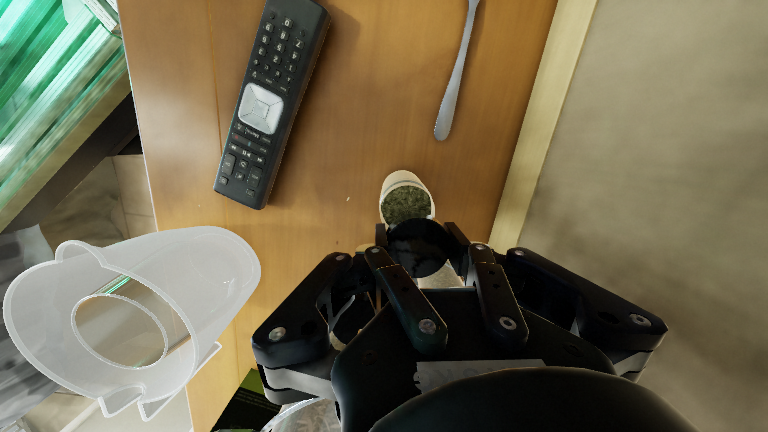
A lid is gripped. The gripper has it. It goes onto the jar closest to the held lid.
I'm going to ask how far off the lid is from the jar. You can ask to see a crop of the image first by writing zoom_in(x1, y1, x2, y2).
zoom_in(350, 150, 500, 300)
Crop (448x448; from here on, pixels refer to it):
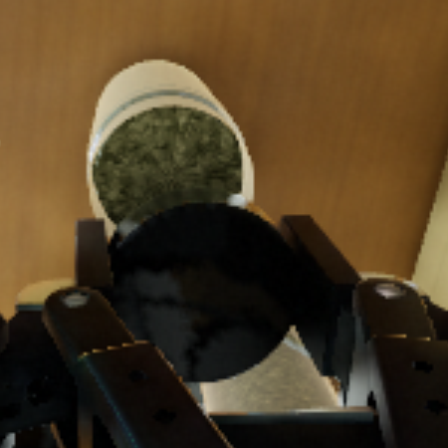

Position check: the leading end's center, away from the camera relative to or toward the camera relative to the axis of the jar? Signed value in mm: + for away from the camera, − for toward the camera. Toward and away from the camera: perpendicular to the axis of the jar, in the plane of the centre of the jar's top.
+21.6

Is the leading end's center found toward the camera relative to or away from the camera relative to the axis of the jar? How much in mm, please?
Away, 21.6 mm

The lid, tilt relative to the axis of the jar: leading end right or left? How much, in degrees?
Left, 3 degrees
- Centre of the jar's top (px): (169, 178)
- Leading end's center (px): (193, 275)
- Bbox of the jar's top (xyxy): [96, 106, 242, 246]
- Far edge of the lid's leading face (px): (213, 354)
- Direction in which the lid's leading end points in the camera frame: [-0.02, -0.30, 0.95]

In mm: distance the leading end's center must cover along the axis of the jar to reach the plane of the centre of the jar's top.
Can't tell exactly at this size: probably 2 to 20 mm. A closer look would help.
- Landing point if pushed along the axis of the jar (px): (189, 256)
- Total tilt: 3 degrees
